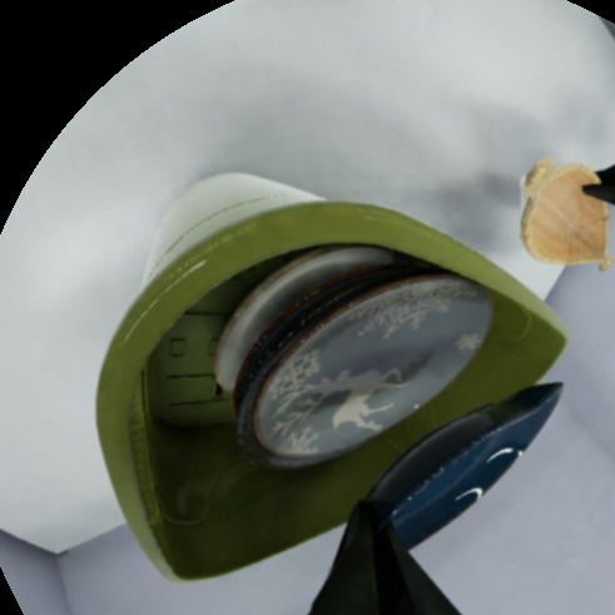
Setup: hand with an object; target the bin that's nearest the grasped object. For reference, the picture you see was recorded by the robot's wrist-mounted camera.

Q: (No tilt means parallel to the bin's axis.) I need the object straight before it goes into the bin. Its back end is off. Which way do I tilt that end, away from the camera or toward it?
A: Away from the camera.
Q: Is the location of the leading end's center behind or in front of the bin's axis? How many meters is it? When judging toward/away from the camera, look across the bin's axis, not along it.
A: Can't tell exactly from this view: somewhere between 0.0300 m in front and 0.0110 m in front. A closer look or another angle would help.
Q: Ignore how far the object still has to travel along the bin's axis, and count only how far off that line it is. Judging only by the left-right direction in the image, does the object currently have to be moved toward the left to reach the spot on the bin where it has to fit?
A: No
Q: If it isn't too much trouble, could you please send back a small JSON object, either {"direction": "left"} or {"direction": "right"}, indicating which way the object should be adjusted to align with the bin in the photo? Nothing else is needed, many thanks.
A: {"direction": "right"}
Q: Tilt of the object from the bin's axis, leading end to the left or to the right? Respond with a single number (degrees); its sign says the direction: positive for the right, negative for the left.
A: -4
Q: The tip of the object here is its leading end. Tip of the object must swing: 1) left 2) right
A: 2
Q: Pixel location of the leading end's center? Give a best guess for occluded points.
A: (426, 468)
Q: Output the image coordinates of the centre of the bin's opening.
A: (416, 452)
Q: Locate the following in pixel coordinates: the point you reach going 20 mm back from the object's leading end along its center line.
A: (444, 489)
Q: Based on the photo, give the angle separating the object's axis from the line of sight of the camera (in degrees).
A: 73°
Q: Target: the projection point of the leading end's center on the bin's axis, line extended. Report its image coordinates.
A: (430, 470)
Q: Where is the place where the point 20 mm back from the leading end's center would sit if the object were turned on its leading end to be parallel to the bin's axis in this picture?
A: (443, 491)
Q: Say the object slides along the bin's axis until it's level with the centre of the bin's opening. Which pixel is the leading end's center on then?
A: (411, 448)
